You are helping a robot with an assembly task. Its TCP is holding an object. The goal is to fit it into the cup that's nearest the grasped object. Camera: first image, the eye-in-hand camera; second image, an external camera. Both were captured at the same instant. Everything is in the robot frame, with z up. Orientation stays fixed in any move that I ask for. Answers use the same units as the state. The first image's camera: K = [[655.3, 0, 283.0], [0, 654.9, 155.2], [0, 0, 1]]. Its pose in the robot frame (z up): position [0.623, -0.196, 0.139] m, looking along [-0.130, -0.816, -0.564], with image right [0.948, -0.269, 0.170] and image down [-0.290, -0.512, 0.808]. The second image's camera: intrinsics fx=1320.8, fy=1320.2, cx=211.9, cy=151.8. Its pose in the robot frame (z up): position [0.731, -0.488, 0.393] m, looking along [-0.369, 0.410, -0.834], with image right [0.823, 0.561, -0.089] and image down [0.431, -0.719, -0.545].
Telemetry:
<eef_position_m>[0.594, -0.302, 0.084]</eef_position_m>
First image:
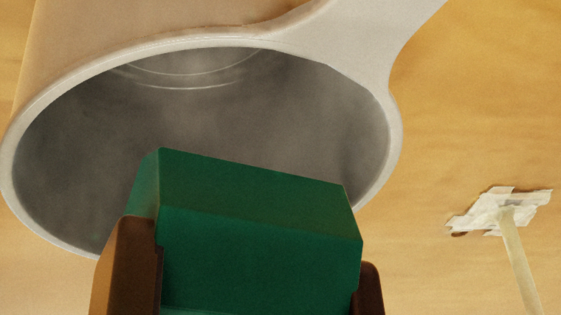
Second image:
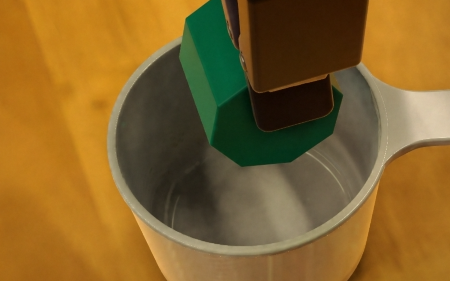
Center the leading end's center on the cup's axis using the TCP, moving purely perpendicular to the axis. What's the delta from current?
[-0.001, 0.000, 0.000]
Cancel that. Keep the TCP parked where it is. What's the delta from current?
[0.000, 0.000, 0.000]
